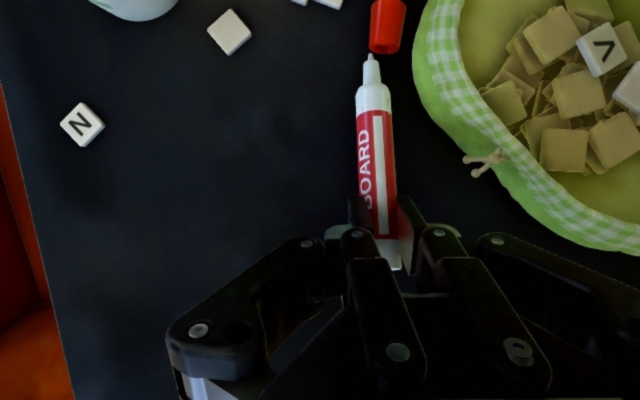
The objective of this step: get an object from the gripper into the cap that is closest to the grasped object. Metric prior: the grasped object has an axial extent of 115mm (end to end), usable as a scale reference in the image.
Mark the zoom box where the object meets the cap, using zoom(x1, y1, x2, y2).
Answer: zoom(320, 20, 420, 120)
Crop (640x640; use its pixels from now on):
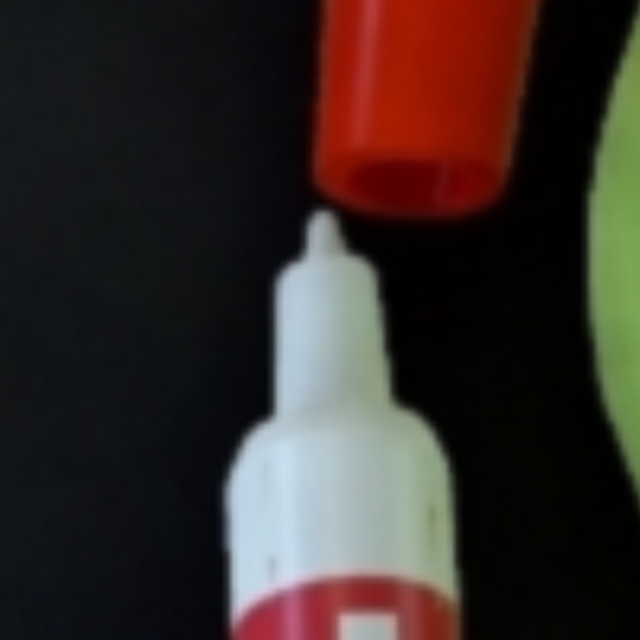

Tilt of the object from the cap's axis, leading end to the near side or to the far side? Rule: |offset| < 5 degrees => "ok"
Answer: Far side

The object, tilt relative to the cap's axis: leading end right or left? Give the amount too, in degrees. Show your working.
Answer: Leading end at (322, 216)
30 mm back along its center line: (340, 538)
If it were straight, that would be at (281, 574)
The difference has a component of 54.7 px right
At about 12.1 px/mm, that's 54.7 / 12.1 = 4.5 mm
Its rear end leans asin(4.5 / 30) = 9° that way, so its leading end points left
So: 9 degrees left

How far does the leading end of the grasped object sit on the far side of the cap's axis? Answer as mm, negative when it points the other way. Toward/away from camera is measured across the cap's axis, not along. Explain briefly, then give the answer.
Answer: Leading end at (322, 216), cap at (409, 183)
Gap along the axis ≈ 4.5 mm
Pushed straight in, it lands at (329, 162)
Its miss has a component of 16.1 px to the near side
Scale that way ≈ 4.6 px/mm
Offset = 16.1 / 4.6 = 3.5 mm
So: -3.5
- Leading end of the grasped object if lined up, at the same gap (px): (402, 237)
